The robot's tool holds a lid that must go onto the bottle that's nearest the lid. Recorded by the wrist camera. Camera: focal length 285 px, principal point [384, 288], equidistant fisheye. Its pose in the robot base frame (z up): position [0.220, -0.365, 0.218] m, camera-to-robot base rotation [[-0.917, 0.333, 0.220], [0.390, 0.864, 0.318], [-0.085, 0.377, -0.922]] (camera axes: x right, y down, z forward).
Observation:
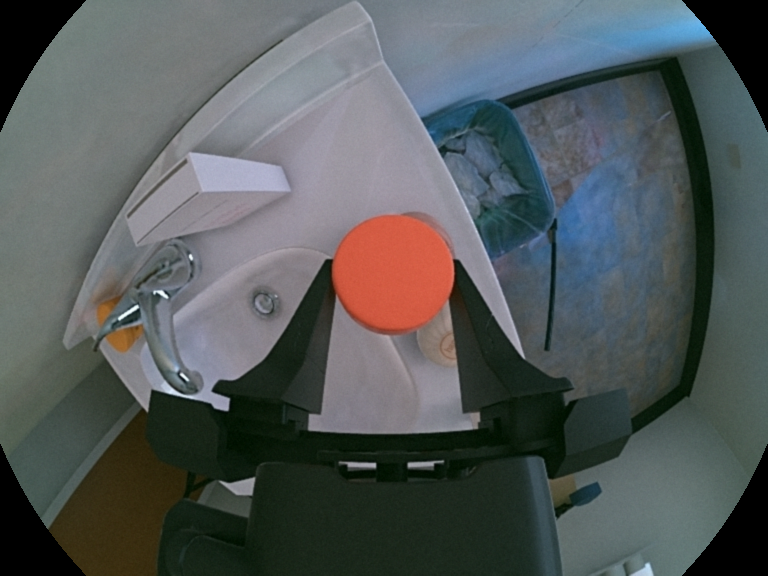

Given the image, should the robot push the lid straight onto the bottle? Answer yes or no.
No. Swing the lid's tail end 3 degrees left and 38 degrees away from the camera, pivoting on its leading end. Shift the lid 12.4 mm right and 1.2 mm away from the camera. Then guide it straight on.
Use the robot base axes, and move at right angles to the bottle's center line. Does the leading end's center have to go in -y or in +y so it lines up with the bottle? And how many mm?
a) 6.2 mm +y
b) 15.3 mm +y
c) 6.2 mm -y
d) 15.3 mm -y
a
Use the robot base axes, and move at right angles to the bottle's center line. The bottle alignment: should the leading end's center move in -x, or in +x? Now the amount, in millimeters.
10.8 mm -x
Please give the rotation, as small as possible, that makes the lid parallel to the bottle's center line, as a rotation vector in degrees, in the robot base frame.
[-33, 18, 0]
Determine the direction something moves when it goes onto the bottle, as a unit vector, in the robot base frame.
[0.00, 0.00, -1.00]
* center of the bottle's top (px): [415, 266]
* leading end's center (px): [392, 279]
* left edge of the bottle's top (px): [374, 264]
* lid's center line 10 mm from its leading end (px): [392, 273]
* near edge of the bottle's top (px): [418, 225]
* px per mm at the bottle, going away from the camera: 1.6
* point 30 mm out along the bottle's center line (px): [417, 284]
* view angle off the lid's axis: 17 degrees
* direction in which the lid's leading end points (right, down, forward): [0.00, 0.27, 0.96]
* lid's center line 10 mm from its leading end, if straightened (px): [391, 287]
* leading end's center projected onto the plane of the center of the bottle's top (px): [395, 263]
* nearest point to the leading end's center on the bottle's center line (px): [417, 283]
